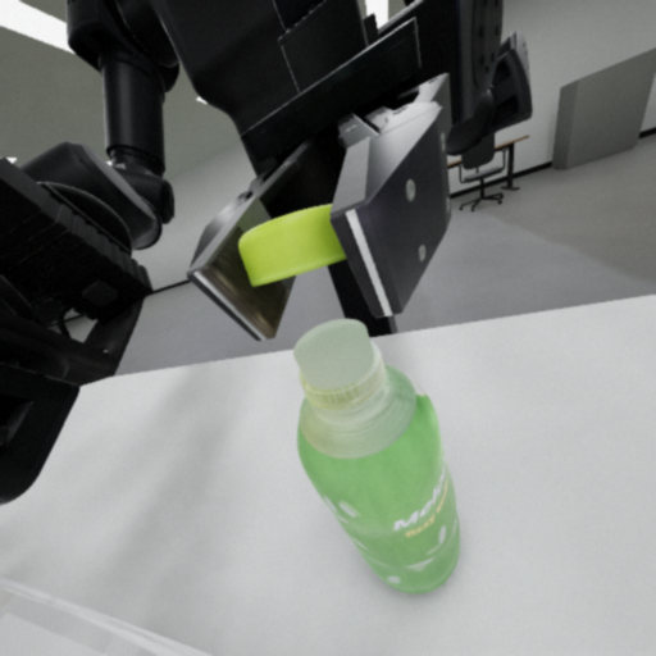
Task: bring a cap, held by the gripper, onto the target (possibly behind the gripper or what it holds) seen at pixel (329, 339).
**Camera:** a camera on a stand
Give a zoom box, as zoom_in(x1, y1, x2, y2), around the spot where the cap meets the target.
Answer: zoom_in(180, 130, 450, 400)
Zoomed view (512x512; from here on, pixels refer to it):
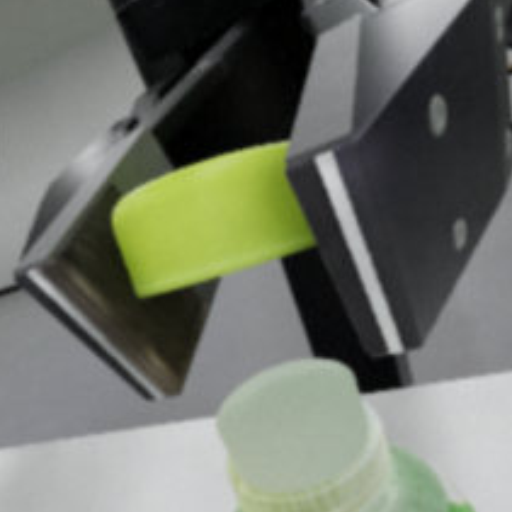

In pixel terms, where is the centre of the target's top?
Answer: [283, 398]

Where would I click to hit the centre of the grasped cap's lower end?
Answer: [244, 264]

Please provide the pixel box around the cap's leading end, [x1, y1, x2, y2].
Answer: [137, 231, 352, 298]

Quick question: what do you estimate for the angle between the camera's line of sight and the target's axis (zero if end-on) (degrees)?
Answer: 58.8°

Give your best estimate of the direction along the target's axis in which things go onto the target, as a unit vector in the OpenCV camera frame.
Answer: [0.32, 0.82, 0.48]

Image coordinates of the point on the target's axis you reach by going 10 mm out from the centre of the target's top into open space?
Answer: [264, 350]

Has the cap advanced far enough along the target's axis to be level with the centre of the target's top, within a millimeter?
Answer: no

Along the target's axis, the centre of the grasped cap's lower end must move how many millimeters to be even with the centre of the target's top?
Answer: 25.6 mm

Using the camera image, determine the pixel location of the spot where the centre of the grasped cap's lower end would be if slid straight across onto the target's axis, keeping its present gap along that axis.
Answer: [229, 262]

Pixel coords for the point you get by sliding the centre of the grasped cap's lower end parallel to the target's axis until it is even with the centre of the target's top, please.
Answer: [299, 406]

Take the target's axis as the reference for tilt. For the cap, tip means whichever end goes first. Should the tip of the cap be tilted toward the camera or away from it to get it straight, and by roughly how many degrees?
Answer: Away from the camera, 11.8°

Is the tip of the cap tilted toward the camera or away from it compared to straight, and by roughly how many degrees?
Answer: Toward the camera, 11.8°

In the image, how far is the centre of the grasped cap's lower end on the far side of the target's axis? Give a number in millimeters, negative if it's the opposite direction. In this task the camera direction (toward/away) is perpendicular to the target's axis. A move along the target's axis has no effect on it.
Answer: -4.4

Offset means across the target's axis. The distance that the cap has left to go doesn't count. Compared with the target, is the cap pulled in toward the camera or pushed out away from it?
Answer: Pulled in

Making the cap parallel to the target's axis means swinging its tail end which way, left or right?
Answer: left

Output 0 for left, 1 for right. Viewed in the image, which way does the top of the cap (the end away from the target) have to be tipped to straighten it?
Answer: 0

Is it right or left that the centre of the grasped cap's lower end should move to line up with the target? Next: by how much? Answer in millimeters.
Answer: left, 2.0 mm

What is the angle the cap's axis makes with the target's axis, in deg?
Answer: 12.4°
